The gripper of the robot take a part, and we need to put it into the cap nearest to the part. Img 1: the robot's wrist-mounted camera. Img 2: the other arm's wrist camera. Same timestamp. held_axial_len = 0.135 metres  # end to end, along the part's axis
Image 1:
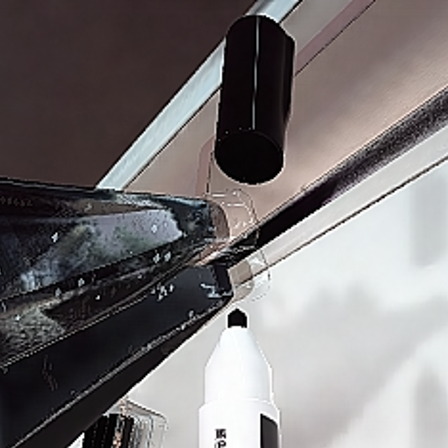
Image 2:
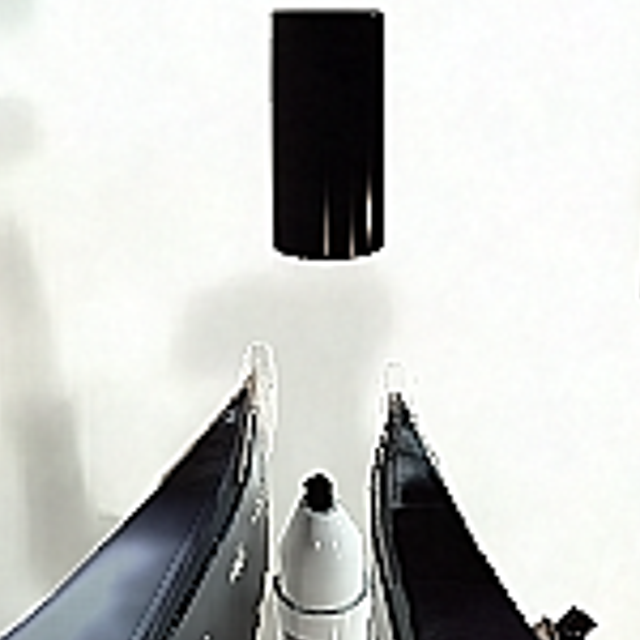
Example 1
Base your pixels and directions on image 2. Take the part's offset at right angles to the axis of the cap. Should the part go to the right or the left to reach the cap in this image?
The right
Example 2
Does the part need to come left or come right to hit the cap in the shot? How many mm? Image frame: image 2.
Right, 2.1 mm
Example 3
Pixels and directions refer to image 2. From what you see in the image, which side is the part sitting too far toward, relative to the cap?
The left
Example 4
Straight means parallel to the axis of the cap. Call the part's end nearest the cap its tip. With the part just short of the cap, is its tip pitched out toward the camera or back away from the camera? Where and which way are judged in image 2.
Out toward the camera
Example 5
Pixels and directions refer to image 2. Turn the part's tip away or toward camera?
away
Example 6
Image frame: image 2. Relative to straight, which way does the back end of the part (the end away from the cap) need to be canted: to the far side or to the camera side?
Camera side
